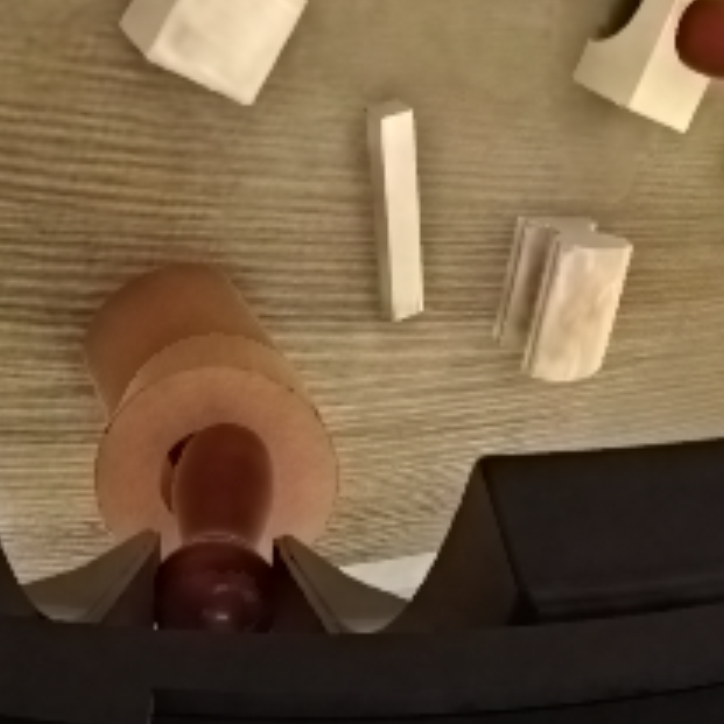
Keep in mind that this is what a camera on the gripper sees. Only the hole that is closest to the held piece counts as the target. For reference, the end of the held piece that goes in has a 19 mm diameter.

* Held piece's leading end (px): (226, 463)
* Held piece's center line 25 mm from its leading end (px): (223, 507)
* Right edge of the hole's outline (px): (273, 481)
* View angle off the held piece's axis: 19 deg
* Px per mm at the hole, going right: 5.0

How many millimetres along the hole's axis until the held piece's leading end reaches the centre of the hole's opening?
Unclear when looking along the axis: probably 0 to 14 mm. A look from the side would help.
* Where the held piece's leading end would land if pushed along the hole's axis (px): (226, 461)
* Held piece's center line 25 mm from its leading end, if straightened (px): (227, 495)

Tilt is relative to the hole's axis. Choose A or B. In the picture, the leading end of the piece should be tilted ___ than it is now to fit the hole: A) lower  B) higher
A

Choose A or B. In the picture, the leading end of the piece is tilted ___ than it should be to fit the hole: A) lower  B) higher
B

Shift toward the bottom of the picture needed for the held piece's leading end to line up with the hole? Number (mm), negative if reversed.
4

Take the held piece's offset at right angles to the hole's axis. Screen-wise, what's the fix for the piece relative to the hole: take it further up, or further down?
Take it further down on the screen.

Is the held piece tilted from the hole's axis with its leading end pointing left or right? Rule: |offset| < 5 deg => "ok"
ok

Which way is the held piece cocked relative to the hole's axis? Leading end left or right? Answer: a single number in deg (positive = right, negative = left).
1
